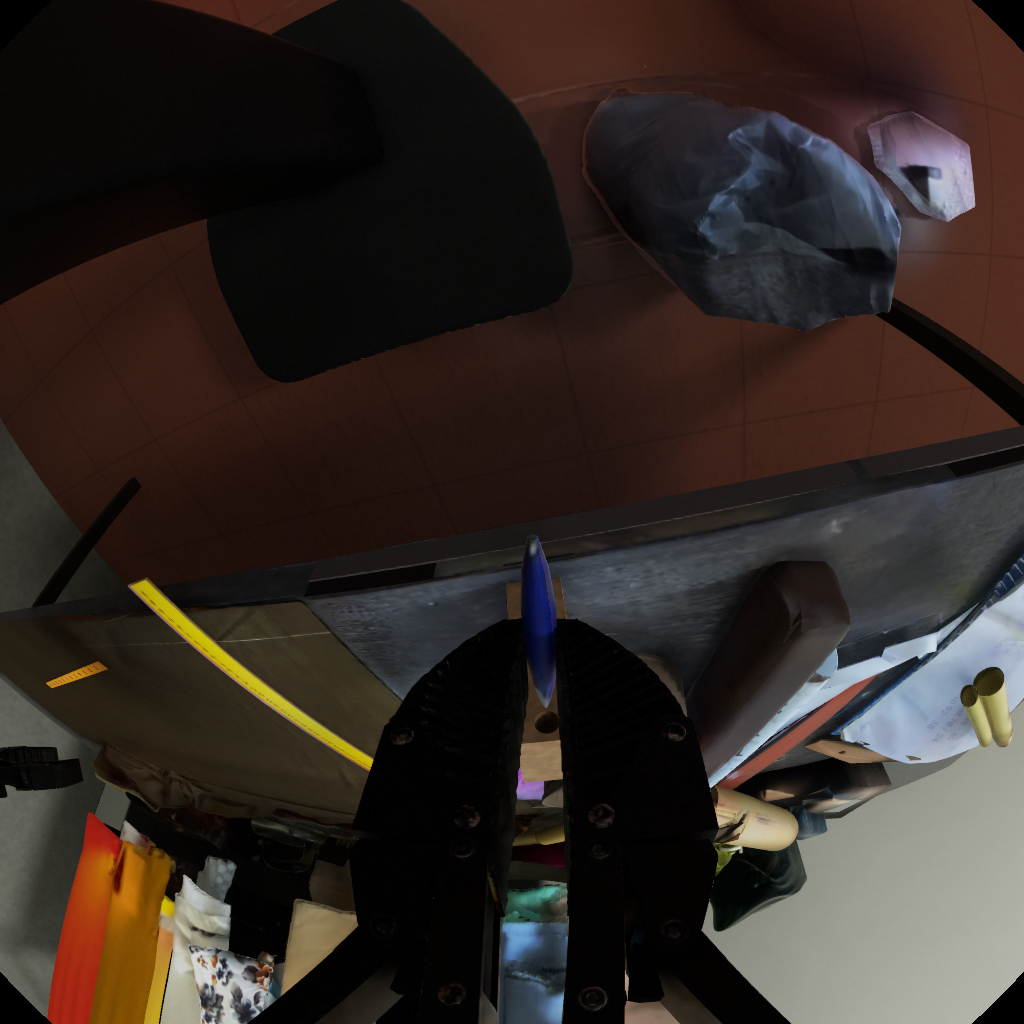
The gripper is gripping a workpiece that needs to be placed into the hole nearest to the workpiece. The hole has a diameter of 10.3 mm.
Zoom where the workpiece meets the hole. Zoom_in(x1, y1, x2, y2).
zoom_in(490, 650, 620, 780)
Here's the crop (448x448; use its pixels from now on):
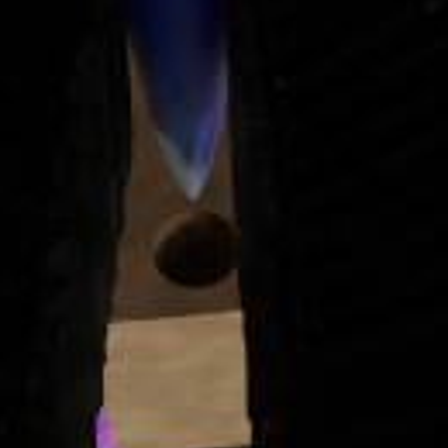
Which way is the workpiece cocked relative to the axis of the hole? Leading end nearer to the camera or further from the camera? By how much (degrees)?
1 degree further
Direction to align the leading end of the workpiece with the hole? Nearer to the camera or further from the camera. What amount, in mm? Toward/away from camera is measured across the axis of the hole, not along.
3.6 mm further
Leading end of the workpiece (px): (192, 193)
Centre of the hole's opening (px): (196, 248)
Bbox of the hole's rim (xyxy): [152, 210, 240, 288]
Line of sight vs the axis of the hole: 24 degrees
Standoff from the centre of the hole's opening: 22.6 mm
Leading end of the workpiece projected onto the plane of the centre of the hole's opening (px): (199, 276)
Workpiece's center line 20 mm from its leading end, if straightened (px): (184, 102)
